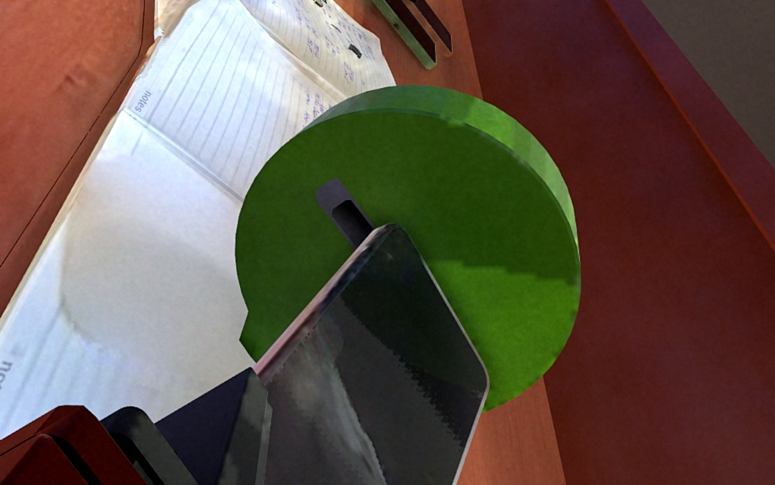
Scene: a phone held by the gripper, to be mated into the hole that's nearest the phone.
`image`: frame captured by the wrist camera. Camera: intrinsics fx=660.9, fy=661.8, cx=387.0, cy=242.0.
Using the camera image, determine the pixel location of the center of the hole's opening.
(398, 282)

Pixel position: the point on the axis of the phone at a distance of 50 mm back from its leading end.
(394, 381)

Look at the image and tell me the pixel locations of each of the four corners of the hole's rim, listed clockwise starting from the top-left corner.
(328, 211), (349, 197), (465, 349), (444, 360)

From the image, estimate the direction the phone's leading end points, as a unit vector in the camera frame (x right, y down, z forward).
[0.34, -0.42, 0.84]

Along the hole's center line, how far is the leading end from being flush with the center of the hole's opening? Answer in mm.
5.1 mm

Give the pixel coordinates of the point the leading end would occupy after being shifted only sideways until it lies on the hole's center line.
(396, 288)

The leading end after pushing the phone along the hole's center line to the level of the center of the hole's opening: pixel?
(439, 296)

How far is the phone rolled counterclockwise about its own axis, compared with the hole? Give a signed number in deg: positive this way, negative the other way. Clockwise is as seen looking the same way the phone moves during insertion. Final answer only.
-6

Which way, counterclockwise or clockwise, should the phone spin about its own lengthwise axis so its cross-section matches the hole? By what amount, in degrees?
Counterclockwise, 6 degrees

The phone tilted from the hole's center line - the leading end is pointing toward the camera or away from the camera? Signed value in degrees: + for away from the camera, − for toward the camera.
-3

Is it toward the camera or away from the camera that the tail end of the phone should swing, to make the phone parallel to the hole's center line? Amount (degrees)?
Toward, 3 degrees

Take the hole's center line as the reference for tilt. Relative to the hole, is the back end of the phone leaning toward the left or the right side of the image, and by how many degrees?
Toward the left side, 7 degrees

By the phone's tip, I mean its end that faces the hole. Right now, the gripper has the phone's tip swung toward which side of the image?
Right

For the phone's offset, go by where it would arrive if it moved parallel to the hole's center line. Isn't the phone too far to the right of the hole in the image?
Yes

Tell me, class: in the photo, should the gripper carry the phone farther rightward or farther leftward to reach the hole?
It should carry it farther leftward.
